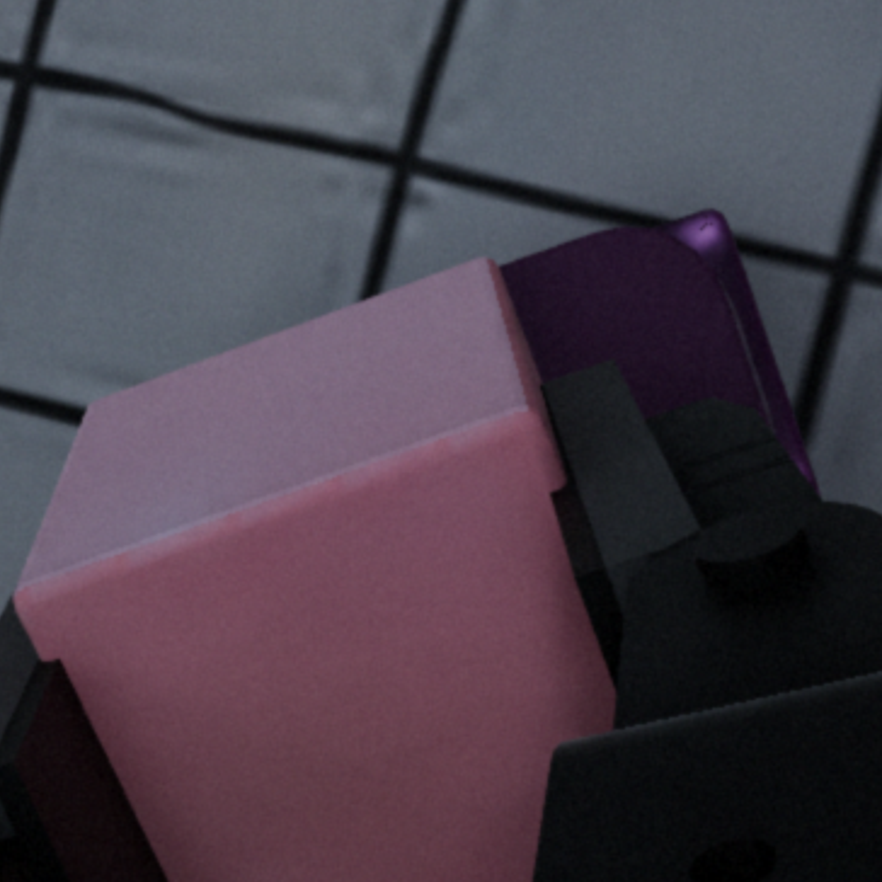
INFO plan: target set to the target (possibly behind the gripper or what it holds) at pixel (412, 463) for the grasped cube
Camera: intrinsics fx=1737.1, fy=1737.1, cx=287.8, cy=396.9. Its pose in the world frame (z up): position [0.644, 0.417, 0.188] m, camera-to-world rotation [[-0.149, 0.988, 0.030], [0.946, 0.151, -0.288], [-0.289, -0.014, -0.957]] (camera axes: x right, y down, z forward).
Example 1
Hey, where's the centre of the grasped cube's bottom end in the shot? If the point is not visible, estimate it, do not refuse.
(360, 509)
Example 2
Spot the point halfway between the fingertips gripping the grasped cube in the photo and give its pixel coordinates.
(369, 617)
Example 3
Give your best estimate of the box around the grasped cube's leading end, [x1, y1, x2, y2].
[82, 248, 628, 743]
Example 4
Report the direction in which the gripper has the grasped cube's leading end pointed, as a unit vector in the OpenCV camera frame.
[0.03, -0.35, 0.94]
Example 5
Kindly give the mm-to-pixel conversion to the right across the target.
11.2
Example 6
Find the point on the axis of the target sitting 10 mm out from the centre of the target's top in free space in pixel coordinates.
(385, 466)
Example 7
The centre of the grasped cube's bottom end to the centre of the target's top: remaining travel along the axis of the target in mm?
Hard to tell when looking along the axis: about 14 to 30 mm. A look from the side would help.
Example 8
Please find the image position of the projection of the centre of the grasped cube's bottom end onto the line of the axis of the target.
(358, 469)
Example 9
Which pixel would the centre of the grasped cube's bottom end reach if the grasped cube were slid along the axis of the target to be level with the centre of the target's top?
(413, 499)
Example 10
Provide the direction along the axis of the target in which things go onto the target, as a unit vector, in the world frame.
[0.00, 0.00, -1.00]
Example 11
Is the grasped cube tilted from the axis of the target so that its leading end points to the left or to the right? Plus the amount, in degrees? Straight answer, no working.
left, 14°
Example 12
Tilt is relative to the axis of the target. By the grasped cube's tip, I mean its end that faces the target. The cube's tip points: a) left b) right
a
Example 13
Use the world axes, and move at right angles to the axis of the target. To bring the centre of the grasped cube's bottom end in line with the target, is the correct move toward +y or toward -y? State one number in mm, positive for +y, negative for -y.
-1
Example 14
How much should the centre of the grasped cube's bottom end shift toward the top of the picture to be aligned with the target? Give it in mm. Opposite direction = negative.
3
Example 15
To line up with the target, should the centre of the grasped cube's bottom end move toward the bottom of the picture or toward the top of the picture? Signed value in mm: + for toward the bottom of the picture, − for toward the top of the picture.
-3
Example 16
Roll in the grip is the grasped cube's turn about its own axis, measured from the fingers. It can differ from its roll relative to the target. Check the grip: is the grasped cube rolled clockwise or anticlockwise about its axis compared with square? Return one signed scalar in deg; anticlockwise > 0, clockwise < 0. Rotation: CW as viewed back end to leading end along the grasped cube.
1
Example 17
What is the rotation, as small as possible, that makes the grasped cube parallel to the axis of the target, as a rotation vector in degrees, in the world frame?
[17, -19, 0]
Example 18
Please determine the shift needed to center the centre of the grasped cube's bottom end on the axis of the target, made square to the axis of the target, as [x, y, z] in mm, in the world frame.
[-3.1, -0.6, 0.0]
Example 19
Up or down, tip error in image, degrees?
Up 21°
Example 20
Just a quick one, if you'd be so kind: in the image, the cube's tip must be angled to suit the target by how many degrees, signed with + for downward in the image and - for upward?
+21°
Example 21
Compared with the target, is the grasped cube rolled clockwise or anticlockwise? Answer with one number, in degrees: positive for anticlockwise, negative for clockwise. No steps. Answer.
1
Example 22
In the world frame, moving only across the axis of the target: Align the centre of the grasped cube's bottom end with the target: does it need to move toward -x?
yes
